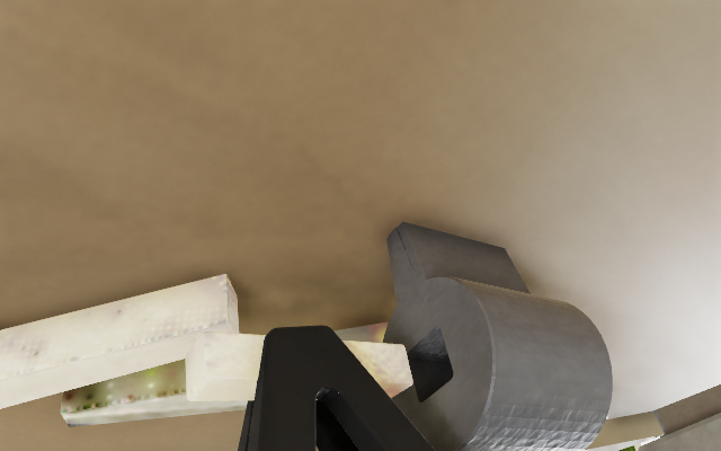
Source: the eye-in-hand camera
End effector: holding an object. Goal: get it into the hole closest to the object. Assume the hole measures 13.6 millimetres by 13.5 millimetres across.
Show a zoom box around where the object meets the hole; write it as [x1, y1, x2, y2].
[330, 271, 510, 451]
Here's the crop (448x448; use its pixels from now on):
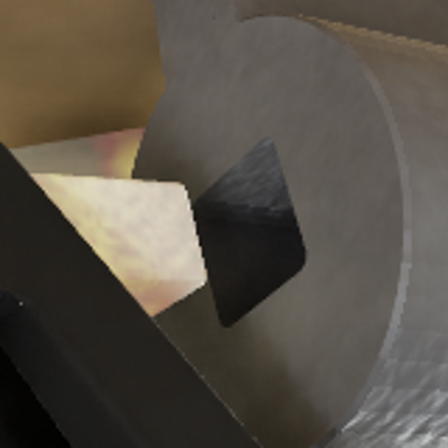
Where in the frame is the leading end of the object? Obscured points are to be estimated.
[175, 250]
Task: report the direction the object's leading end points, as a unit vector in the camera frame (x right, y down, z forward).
[0.86, 0.14, 0.49]
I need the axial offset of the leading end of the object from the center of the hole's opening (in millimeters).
7.0
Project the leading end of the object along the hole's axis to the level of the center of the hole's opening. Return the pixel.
[235, 257]
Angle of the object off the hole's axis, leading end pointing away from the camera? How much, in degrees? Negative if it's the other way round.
-2
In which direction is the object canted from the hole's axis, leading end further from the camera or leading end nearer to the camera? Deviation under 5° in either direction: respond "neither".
neither
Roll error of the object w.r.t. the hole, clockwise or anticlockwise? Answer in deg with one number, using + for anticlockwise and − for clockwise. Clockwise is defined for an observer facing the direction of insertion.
-4
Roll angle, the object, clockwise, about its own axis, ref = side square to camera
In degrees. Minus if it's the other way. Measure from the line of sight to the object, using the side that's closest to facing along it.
-24
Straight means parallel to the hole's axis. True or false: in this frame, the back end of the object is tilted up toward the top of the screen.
False
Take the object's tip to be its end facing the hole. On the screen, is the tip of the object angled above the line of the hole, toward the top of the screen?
Yes
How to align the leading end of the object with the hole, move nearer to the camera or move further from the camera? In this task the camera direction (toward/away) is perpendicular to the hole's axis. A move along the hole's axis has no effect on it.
Nearer
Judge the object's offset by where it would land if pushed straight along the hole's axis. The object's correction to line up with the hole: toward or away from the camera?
Toward
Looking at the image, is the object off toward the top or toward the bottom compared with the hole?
It's off toward the bottom of the image.
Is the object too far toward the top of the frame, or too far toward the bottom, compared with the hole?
Too far toward the bottom
